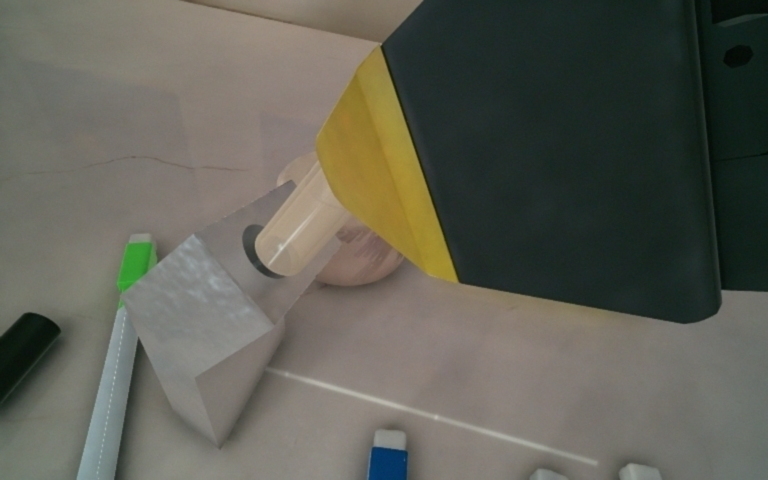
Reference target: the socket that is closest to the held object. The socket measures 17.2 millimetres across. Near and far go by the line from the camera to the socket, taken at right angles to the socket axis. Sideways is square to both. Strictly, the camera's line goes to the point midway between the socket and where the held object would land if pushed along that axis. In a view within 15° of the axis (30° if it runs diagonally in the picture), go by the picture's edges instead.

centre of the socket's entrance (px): (267, 251)
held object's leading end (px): (279, 253)
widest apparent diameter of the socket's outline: 63 px
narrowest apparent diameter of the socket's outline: 37 px
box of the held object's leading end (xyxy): [254, 231, 303, 276]
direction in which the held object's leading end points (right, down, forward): [-0.62, 0.60, 0.50]
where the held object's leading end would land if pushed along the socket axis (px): (273, 258)
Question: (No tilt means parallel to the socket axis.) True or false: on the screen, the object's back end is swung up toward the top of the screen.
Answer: True
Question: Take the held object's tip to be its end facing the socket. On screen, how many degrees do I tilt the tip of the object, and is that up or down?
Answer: 10°, up
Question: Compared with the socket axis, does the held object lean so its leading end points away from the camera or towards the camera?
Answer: away
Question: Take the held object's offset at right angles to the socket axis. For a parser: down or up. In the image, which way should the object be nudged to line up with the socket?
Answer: up
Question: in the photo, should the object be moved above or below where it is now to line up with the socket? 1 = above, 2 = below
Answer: 1
